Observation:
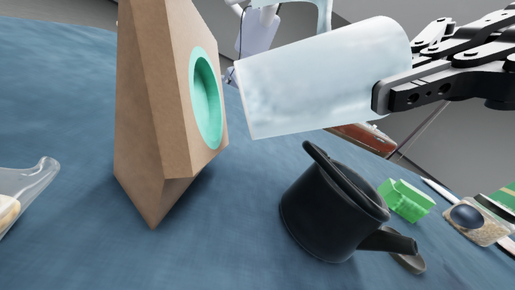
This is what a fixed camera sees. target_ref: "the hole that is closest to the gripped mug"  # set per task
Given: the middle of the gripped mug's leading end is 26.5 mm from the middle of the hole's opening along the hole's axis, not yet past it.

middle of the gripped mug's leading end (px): (243, 103)
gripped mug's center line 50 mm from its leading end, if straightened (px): (305, 97)

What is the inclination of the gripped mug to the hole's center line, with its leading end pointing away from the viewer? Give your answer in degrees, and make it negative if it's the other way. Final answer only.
-4

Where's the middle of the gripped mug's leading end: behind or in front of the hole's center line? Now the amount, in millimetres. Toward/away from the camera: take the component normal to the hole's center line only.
Hard to tell from this view: somewhere between 3 mm in front and 10 mm behind. I'd look again from closer, or from another side.
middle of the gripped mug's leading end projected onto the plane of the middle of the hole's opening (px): (211, 106)
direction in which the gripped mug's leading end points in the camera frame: [-0.97, 0.23, 0.00]

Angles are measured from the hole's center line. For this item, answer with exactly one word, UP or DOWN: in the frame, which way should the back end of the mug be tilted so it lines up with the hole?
DOWN

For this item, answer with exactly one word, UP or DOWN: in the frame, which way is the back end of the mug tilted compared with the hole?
UP
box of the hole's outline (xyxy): [193, 57, 221, 141]
